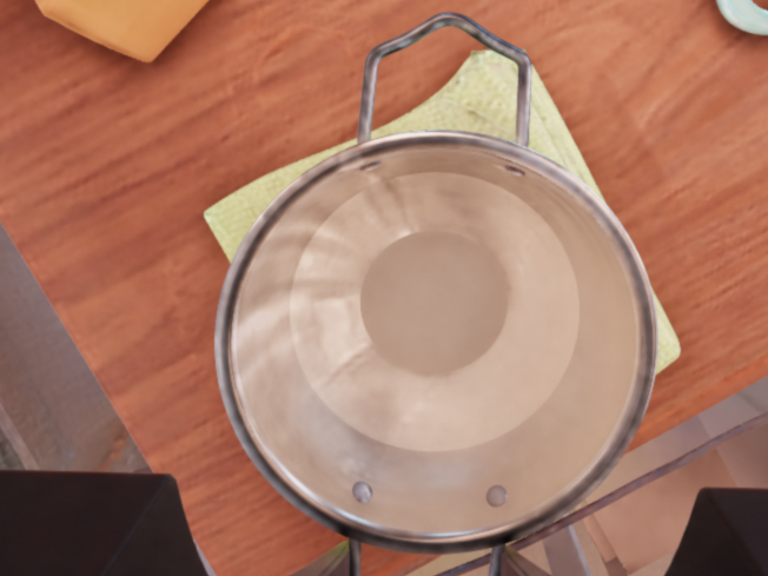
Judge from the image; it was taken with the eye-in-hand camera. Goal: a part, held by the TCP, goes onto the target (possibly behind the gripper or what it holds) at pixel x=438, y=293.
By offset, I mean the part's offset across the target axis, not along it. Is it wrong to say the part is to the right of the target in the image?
Yes

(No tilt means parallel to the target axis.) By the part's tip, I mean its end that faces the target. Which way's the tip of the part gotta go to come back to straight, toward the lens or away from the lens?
Away

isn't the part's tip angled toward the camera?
yes
